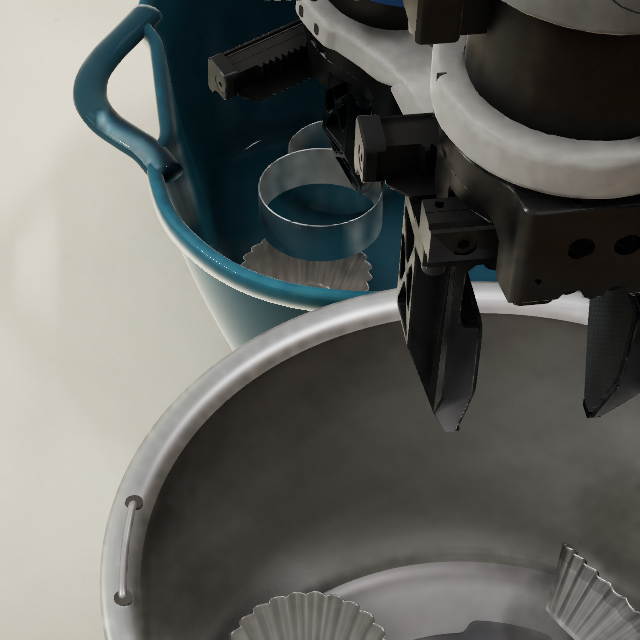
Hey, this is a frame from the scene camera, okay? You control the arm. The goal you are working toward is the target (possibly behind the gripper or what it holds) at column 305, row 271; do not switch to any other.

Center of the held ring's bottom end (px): (320, 221)
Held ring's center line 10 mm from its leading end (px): (320, 201)
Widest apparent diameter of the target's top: 135 px
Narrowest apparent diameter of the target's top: 88 px
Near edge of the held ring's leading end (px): (320, 261)
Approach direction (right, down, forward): [-0.01, 0.73, 0.68]
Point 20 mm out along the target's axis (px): (305, 233)
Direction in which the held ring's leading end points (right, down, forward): [0.01, 0.73, 0.69]

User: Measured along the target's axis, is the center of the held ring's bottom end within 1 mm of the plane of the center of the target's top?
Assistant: No
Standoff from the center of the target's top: 30 mm
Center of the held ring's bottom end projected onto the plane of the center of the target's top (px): (320, 279)
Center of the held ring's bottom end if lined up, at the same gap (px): (305, 213)

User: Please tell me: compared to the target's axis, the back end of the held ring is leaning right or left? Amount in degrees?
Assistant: Left, 1°

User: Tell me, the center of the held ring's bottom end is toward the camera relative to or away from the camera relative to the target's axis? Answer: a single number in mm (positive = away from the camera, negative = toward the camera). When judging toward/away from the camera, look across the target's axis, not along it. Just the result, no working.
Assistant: -4

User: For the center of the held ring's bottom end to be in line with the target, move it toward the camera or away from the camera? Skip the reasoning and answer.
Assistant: Away
